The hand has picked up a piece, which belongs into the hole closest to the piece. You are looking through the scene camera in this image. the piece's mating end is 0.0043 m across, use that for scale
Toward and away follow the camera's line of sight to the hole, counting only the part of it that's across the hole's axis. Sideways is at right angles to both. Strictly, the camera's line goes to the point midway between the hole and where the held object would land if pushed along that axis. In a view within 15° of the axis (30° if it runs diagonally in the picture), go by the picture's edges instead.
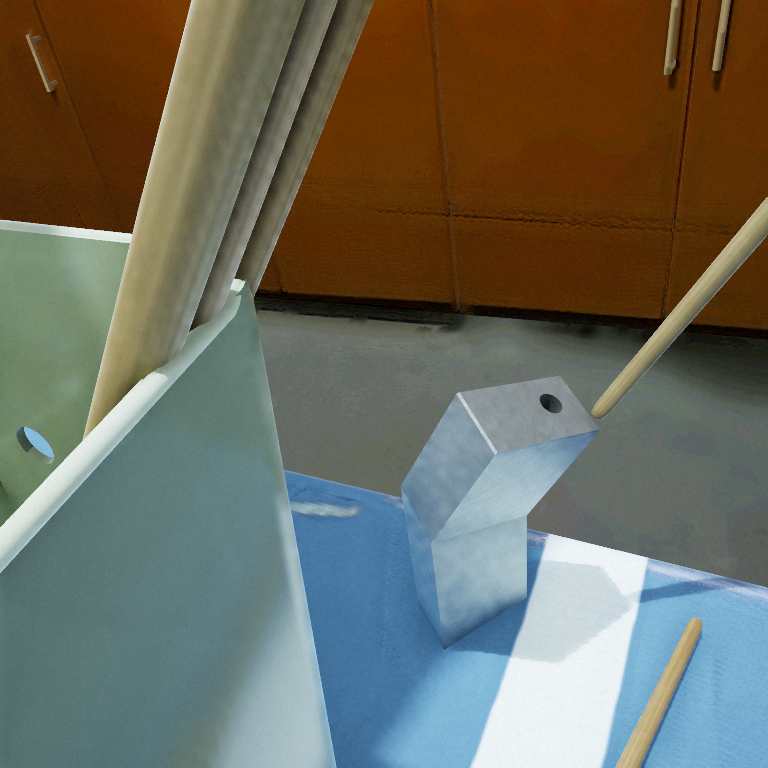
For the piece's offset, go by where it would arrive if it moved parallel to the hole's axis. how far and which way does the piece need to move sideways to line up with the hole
9.8 mm left

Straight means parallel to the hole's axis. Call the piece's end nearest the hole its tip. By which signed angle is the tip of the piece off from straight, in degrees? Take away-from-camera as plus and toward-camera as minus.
-17.1°
